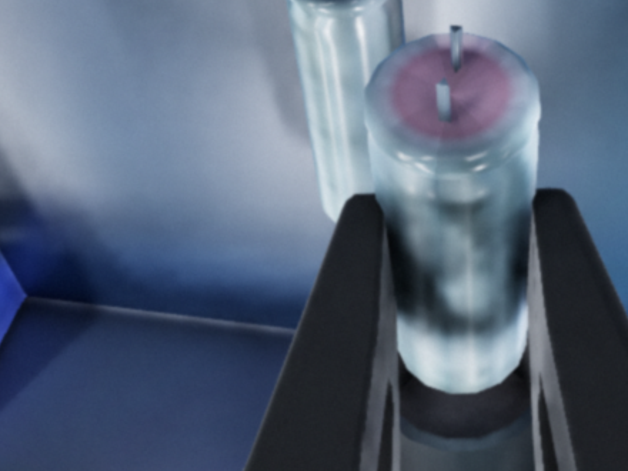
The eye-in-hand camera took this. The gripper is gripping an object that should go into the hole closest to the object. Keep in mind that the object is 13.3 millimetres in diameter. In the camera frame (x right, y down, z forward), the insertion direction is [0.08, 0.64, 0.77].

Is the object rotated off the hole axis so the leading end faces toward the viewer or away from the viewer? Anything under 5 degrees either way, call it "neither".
Away
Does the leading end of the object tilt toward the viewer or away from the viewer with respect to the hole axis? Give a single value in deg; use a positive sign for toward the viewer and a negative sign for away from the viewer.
-7
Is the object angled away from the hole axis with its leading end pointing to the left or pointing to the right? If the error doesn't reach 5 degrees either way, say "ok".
ok
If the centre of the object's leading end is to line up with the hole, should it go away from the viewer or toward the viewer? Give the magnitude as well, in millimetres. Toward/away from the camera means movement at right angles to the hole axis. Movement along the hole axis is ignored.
Toward, 2 mm
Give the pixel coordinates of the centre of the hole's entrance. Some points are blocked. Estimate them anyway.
x=461, y=369
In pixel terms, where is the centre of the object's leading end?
x=461, y=338
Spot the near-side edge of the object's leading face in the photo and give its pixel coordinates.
x=465, y=398
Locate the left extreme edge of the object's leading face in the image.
x=396, y=342
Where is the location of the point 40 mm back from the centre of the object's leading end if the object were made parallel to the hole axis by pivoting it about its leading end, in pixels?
x=440, y=47
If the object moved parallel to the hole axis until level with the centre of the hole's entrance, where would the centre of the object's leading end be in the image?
x=462, y=352
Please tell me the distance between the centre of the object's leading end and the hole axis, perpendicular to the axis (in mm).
2 mm
